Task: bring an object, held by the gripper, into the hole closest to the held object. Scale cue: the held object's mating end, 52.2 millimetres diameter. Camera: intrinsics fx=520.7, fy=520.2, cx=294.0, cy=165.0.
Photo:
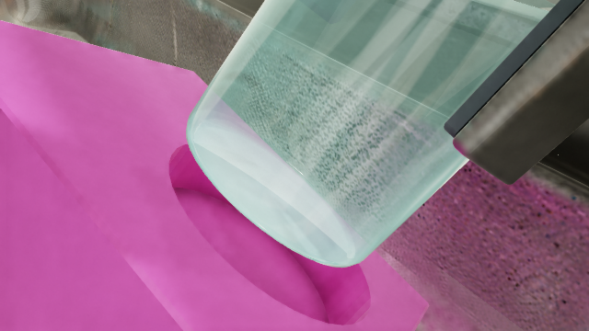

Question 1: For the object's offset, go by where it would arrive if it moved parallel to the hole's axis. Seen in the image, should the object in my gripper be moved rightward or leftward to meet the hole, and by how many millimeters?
Rightward, 5.5 mm

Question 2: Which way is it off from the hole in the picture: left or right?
Left
